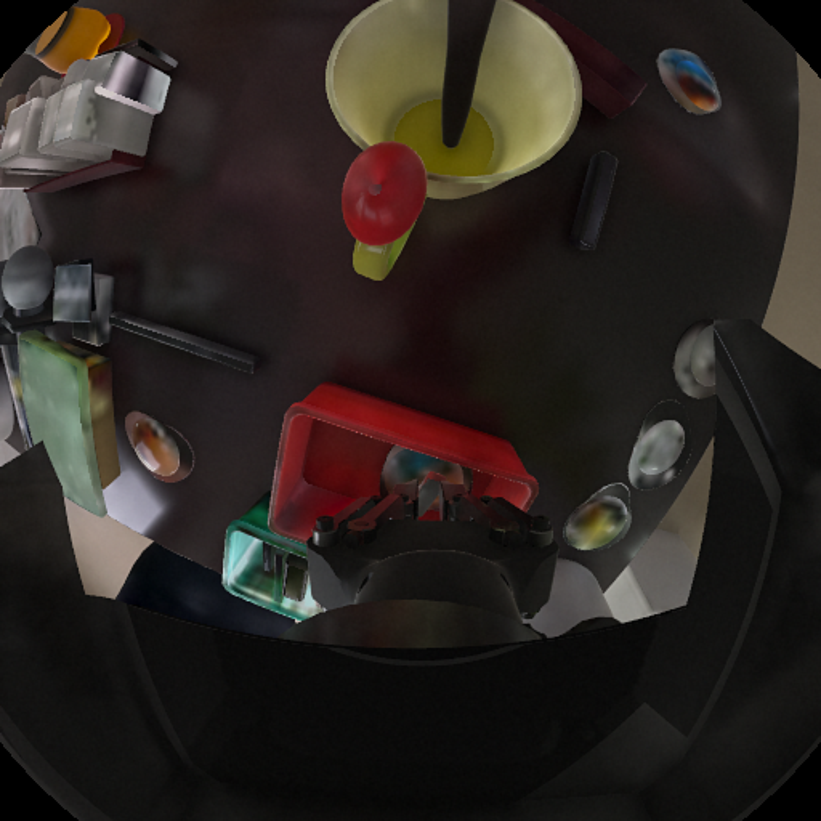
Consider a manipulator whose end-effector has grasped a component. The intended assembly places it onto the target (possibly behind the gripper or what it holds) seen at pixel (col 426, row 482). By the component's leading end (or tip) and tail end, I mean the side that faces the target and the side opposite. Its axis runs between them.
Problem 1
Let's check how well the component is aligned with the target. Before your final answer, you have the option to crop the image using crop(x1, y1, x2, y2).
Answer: crop(330, 430, 500, 600)
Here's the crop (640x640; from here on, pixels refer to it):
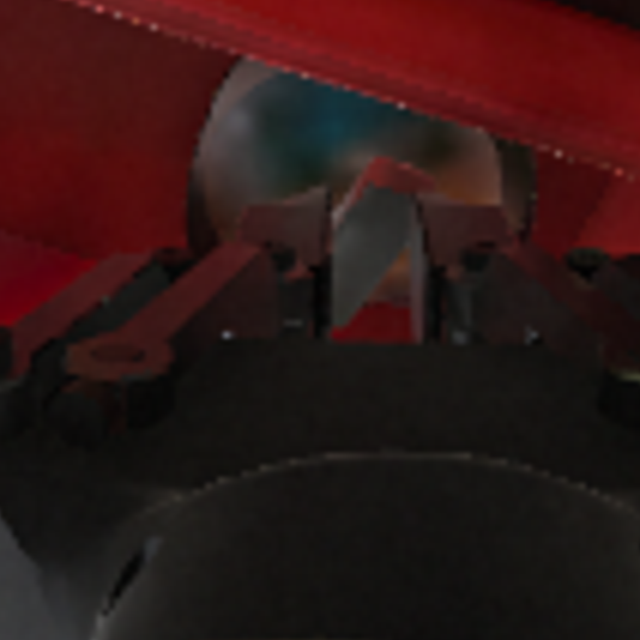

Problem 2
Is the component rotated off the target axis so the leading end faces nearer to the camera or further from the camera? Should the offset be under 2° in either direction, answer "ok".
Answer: nearer

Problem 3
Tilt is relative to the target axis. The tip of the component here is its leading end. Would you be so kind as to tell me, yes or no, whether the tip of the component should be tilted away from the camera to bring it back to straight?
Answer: Yes

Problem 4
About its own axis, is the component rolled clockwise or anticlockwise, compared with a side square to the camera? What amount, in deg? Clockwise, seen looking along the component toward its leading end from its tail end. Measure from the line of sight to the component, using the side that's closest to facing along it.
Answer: clockwise, 27°

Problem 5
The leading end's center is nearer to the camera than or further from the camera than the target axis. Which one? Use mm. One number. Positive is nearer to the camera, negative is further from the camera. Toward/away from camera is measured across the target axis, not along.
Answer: -0.2

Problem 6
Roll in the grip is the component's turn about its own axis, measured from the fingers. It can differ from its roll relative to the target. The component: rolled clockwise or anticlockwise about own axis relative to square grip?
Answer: clockwise

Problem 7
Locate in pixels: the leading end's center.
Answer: (359, 227)

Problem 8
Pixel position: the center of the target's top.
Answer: (360, 199)

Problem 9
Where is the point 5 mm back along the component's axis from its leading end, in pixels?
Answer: (359, 247)

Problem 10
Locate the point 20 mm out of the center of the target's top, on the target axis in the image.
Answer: (360, 264)

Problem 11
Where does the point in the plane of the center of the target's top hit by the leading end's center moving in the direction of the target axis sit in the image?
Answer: (359, 200)

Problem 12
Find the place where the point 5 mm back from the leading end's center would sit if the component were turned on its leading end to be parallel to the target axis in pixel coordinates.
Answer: (359, 244)
